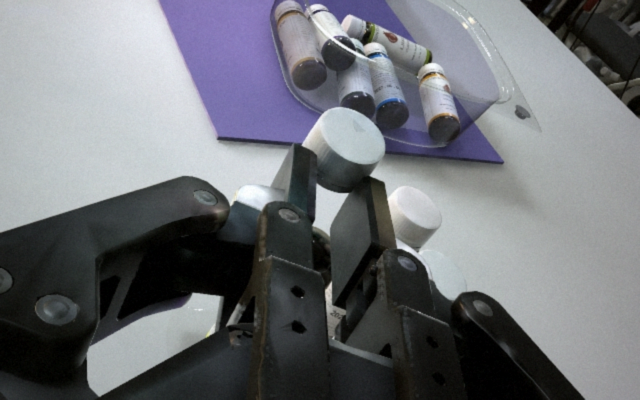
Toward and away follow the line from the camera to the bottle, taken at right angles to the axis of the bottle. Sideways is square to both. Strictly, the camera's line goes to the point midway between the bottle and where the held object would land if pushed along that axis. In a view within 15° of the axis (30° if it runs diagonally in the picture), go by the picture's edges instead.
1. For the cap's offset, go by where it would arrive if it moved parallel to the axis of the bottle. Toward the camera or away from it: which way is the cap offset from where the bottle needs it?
Away
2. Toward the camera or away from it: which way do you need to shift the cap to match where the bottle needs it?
Toward
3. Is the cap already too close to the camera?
No
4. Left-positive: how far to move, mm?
-10.5 mm
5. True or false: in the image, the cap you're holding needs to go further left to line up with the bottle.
False
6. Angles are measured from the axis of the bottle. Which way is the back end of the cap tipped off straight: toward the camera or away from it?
The back end is tipped toward the camera.
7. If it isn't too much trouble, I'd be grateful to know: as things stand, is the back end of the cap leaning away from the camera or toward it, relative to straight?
Toward
